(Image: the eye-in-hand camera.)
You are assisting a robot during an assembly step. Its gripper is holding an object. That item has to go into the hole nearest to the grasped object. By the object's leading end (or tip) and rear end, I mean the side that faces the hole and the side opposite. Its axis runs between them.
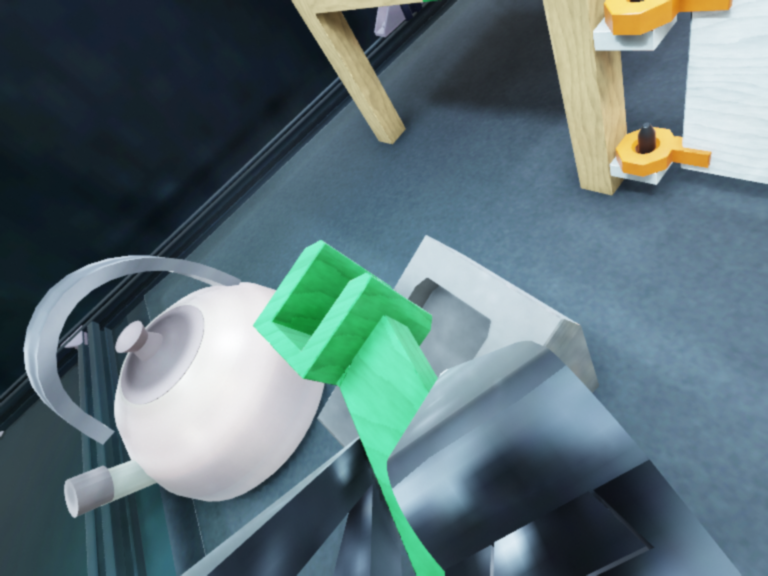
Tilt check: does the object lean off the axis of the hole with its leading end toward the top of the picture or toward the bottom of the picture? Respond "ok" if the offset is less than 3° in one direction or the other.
down
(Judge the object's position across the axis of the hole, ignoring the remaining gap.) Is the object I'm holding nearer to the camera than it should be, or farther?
It's farther than it should be.
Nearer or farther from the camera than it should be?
farther
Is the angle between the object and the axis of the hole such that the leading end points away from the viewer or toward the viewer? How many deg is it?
2° away
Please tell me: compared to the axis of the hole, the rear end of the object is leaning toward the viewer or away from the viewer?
toward
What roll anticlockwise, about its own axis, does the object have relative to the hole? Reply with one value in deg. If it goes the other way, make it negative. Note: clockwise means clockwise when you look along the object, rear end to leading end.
1
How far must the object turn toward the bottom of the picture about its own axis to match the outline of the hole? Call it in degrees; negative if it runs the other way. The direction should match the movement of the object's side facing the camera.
1
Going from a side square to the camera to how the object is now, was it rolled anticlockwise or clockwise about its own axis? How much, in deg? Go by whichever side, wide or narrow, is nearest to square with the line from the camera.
13° clockwise
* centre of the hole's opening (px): [428, 343]
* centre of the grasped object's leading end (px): [385, 337]
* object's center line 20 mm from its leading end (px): [352, 322]
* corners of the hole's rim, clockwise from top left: [422, 274], [496, 323], [435, 417], [370, 360]
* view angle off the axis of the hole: 25°
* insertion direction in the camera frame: [0.52, 0.13, 0.85]
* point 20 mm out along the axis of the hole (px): [397, 342]
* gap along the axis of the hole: 5 mm
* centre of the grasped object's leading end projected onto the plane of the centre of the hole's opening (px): [393, 338]
